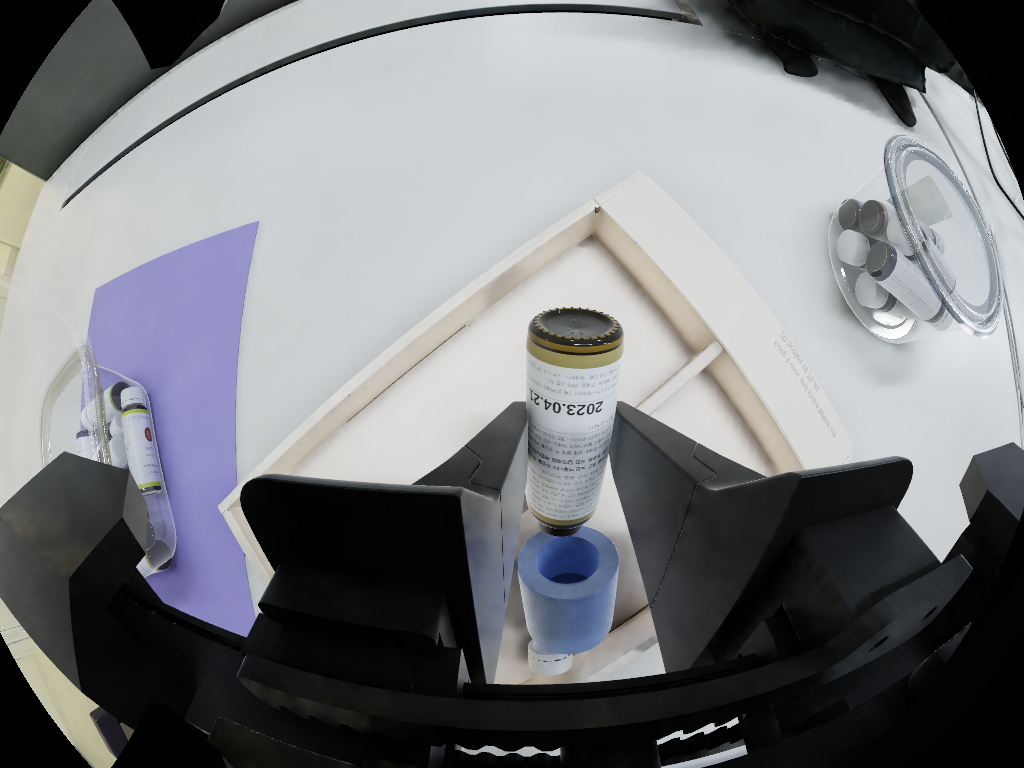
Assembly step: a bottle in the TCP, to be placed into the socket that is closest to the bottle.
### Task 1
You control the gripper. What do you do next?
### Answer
Tilt the bottle's rear end 6° left and 8° away from the camera, pivoting on its leading end. Shift the bottle 2.0 mm right and 2.4 mm away from the camera. Then slide it straight in.

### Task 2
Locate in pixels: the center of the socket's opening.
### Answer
(567, 558)

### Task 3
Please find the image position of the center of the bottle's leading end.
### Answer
(560, 518)

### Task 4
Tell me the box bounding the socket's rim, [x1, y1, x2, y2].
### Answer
[535, 536, 600, 583]

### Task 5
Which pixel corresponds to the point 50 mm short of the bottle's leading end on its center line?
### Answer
(571, 393)

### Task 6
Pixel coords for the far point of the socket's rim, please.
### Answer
(566, 536)

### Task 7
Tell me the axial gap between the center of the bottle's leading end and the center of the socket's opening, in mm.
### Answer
24.4 mm

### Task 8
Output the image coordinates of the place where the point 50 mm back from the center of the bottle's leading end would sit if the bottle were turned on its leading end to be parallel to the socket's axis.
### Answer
(551, 382)

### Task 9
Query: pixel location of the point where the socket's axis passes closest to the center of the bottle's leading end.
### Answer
(566, 513)

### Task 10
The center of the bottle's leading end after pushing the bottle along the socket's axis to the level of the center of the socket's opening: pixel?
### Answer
(562, 563)
